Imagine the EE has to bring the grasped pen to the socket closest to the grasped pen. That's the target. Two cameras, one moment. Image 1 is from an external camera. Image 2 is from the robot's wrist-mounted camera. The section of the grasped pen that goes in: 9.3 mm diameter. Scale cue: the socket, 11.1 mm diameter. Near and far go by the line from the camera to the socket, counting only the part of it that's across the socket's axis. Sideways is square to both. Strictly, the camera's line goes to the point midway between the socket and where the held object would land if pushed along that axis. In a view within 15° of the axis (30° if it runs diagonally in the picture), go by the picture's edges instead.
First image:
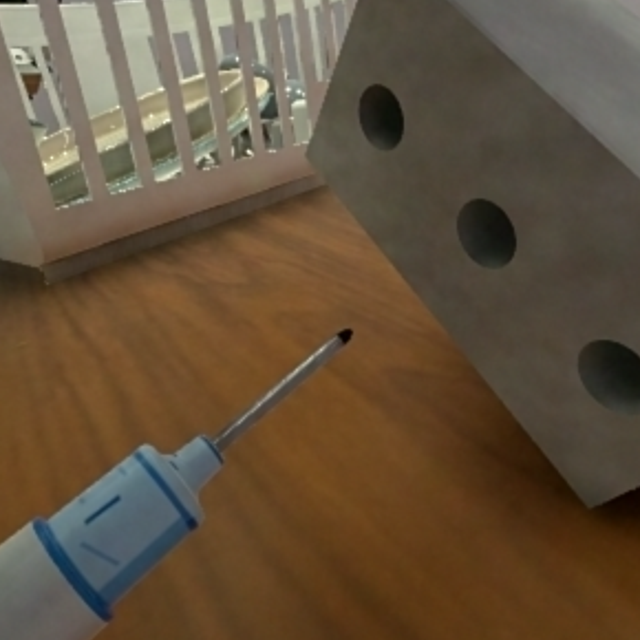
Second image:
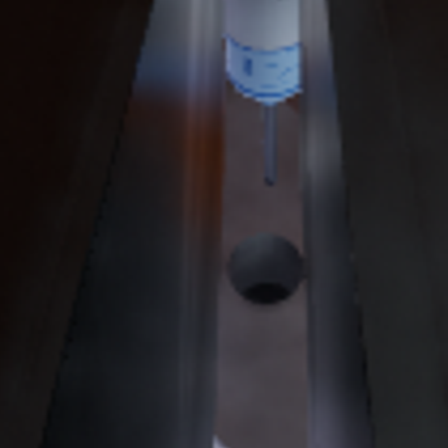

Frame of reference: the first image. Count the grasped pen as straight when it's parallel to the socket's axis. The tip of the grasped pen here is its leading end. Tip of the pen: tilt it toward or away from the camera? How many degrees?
Away, 6°
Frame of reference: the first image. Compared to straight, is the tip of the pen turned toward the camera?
Yes
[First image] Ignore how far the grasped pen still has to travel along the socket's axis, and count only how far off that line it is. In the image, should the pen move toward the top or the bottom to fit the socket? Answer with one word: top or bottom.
top
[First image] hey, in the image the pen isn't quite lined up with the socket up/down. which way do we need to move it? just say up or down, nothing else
up
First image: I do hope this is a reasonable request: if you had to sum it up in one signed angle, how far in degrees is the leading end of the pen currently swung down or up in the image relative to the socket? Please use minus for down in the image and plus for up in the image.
+11°
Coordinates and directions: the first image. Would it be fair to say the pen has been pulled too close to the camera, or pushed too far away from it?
pushed
